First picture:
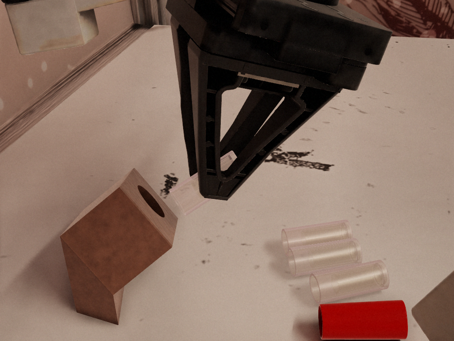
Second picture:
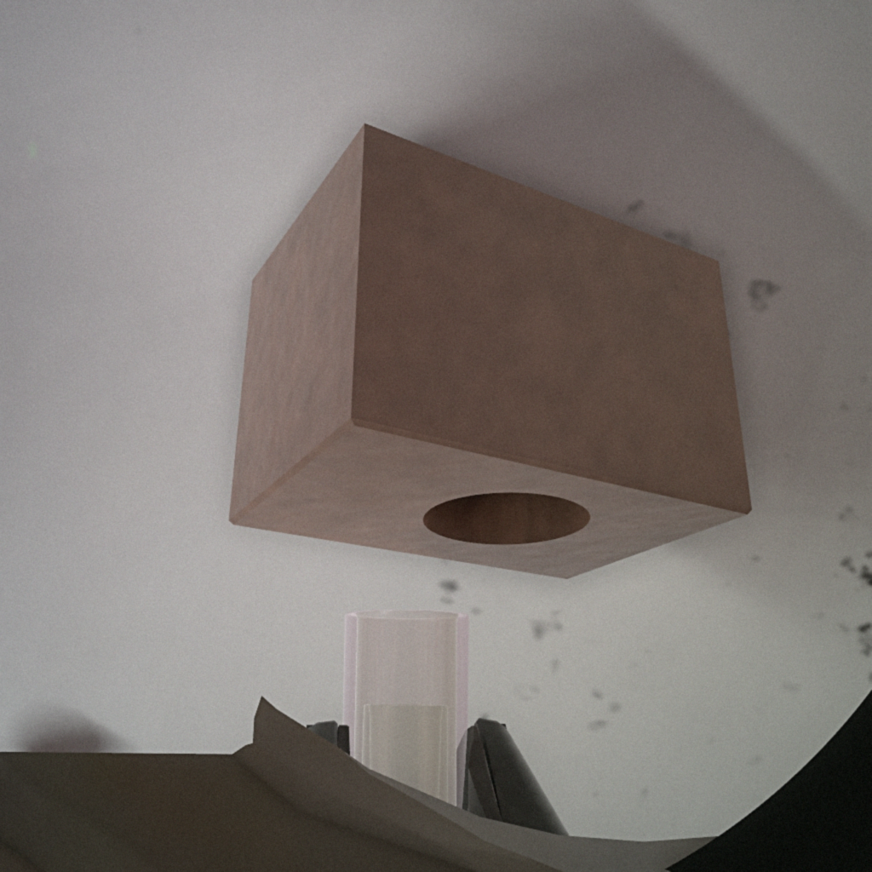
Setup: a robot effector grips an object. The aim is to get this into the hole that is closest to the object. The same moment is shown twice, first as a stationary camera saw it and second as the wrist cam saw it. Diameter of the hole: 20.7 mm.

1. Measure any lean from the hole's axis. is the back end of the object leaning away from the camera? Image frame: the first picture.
yes

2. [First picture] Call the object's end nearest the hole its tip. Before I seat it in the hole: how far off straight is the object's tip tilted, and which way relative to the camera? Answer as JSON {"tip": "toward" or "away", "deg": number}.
{"tip": "toward", "deg": 5}

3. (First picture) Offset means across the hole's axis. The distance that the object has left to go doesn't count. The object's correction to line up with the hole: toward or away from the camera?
Away

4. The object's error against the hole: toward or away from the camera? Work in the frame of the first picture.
Toward

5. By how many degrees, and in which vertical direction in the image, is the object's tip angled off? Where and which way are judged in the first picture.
6° up

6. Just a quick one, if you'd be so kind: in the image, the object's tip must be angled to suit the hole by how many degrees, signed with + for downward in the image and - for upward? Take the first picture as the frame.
+6°

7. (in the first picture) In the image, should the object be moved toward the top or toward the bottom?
Top

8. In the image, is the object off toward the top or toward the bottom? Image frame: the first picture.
Bottom
